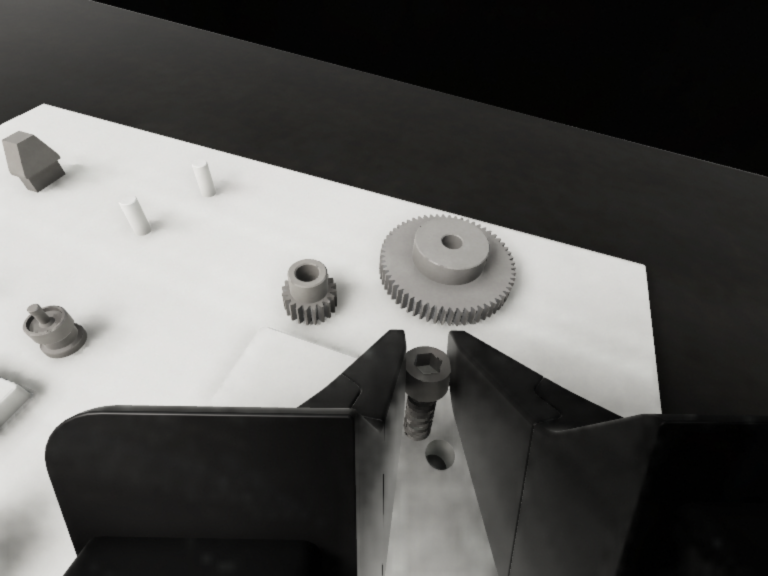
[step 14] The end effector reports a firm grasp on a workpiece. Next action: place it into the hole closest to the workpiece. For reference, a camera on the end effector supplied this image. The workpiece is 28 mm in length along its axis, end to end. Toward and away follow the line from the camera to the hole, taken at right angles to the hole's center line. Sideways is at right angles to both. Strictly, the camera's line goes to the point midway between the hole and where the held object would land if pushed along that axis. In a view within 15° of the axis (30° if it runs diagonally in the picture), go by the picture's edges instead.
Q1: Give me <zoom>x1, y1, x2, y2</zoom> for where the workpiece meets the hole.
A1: <zoom>330, 350, 470, 490</zoom>
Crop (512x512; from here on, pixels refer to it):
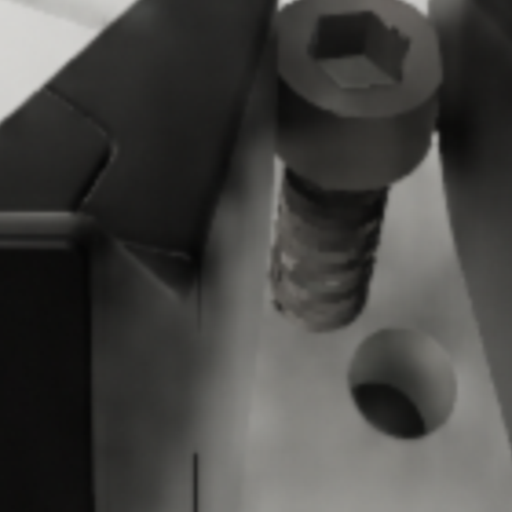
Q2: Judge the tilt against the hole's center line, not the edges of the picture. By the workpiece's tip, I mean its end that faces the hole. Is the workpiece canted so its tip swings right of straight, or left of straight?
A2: Right
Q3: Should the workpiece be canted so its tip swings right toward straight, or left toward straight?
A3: Left
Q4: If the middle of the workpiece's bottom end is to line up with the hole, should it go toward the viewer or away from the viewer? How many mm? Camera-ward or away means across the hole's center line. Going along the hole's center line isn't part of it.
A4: 0 mm
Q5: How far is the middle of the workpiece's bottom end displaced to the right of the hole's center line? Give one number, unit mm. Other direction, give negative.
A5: -9
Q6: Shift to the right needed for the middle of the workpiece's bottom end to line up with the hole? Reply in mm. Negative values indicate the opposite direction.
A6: 9
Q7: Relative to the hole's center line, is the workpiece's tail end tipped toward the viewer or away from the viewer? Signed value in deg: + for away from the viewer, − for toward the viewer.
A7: 11
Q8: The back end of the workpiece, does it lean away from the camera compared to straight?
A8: Yes
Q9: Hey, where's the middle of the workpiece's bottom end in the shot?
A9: (317,287)
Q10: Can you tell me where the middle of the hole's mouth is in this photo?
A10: (403,381)
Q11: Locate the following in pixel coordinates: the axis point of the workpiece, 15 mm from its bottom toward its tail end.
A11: (337,169)
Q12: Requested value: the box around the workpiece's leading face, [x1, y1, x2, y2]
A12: [267, 245, 367, 332]
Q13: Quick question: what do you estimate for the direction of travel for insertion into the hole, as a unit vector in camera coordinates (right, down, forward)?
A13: [-0.07, 0.65, 0.76]
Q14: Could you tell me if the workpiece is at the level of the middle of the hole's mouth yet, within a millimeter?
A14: No
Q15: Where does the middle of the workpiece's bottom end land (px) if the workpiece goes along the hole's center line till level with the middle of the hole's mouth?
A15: (303,329)
